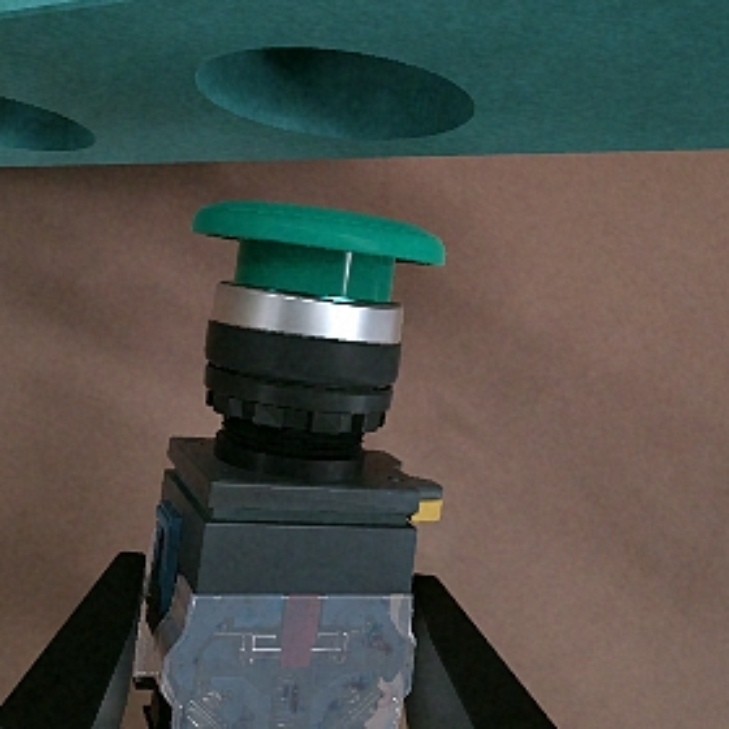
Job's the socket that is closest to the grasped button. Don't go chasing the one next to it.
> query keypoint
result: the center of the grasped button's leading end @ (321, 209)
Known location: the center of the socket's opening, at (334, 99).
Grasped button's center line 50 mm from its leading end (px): (279, 535)
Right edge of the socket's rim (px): (472, 116)
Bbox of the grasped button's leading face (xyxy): [214, 193, 428, 224]
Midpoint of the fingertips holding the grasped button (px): (290, 577)
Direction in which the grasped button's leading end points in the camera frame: [0.13, -0.99, 0.04]
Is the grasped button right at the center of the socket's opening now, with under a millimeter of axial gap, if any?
No
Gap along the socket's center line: 14.3 mm
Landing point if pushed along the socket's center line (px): (331, 120)
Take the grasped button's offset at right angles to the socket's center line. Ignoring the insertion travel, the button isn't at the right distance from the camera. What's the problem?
It's too far from the camera.
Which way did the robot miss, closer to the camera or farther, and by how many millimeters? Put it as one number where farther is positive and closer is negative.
+10.7 mm
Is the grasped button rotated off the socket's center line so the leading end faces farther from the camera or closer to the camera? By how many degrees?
Closer, 7°
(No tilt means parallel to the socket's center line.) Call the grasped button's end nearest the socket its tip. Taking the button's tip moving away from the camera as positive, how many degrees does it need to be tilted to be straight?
7°
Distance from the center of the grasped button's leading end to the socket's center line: 10.7 mm
